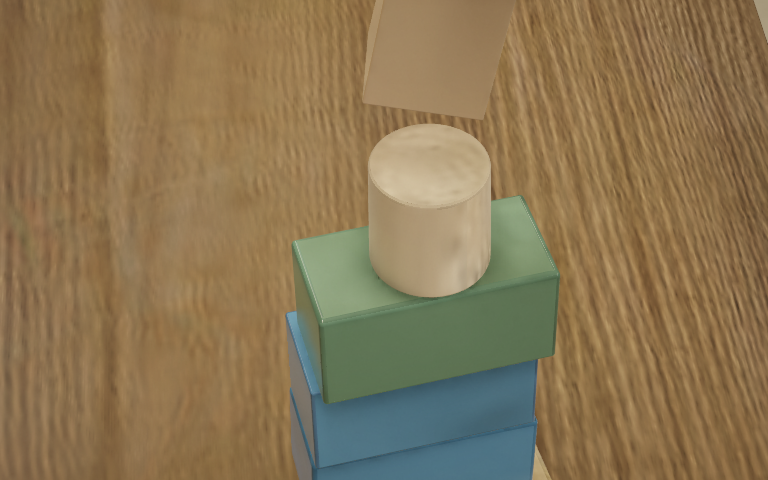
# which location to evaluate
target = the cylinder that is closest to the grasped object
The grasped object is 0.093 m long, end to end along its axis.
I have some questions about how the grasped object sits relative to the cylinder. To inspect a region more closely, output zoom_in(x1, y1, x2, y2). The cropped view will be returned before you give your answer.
zoom_in(270, 0, 570, 300)
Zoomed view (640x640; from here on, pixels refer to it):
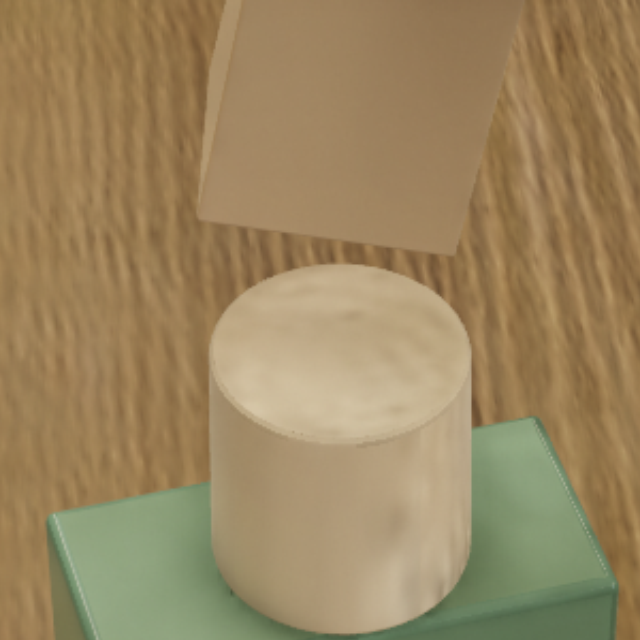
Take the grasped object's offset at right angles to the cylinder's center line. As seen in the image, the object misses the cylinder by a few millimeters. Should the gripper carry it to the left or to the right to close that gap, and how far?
To the right, 1.0 mm
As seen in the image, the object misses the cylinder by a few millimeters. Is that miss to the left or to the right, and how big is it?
To the left, 1.0 mm
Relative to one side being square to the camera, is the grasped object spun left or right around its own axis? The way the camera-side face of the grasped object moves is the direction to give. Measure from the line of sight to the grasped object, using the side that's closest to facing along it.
Right
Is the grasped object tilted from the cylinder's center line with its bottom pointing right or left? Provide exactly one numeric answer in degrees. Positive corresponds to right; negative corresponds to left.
-10
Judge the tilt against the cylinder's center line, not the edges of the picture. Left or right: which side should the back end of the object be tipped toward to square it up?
Left
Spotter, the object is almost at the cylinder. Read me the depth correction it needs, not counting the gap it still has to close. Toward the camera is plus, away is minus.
-1.8 mm
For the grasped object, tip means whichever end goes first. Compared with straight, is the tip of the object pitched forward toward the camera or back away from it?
The tip is pitched back away from the camera.
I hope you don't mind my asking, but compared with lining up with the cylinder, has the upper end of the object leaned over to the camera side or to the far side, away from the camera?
Camera side
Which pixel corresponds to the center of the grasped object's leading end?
x=329, y=174
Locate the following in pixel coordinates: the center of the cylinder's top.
x=339, y=347
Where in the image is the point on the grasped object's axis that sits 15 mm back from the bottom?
x=353, y=79
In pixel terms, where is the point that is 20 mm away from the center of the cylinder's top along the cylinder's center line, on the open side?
x=338, y=211
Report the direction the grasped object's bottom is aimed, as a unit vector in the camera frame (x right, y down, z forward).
[-0.16, 0.59, 0.79]
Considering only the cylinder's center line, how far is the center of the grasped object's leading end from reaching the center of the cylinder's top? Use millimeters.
26.8 mm
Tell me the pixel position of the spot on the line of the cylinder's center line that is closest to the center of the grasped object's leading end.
x=338, y=163
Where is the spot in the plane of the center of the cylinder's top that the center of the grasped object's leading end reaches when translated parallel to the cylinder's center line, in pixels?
x=330, y=359
